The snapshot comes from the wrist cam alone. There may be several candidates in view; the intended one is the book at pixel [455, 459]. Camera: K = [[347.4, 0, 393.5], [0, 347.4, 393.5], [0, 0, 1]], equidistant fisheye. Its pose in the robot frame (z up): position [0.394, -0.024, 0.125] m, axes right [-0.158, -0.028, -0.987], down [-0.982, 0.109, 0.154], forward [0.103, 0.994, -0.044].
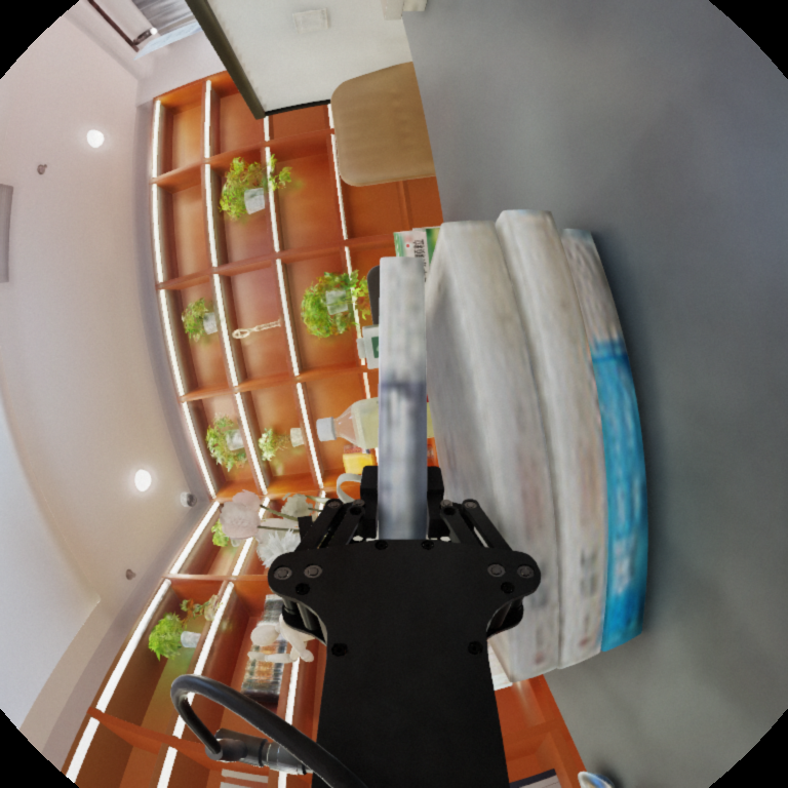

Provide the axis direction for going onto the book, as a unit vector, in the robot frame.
[0.00, 0.00, -1.00]

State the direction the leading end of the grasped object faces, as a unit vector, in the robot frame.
[-0.16, -0.03, -0.99]

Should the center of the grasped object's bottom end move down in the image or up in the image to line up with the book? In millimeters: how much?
up, 7.8 mm

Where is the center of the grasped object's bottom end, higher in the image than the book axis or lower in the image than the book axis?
lower

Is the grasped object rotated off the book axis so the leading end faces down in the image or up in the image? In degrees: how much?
down, 9°

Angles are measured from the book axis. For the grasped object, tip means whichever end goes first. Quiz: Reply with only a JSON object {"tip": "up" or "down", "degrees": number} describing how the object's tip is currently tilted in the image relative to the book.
{"tip": "down", "degrees": 9}

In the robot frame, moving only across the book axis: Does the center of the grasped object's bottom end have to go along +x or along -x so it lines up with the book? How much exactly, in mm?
+x, 10.2 mm

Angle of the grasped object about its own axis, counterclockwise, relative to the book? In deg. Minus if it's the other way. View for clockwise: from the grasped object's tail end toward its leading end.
1

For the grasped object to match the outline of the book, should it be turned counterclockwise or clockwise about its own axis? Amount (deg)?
clockwise, 1°

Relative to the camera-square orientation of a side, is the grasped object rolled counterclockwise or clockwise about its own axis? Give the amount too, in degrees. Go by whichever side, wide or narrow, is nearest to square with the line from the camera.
clockwise, 7°

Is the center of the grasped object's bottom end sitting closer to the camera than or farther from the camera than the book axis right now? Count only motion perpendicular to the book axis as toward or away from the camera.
farther

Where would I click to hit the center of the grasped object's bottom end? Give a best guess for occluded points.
[415, 478]

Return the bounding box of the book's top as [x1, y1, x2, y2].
[414, 222, 510, 684]

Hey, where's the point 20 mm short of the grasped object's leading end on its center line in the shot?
[385, 478]

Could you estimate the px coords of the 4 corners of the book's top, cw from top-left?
[441, 222], [510, 684], [454, 576], [414, 321]

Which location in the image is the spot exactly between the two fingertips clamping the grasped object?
[401, 483]

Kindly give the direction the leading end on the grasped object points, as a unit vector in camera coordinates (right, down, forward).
[1.00, 0.00, 0.00]

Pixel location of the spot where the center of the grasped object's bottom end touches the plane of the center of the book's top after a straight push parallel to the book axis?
[452, 471]
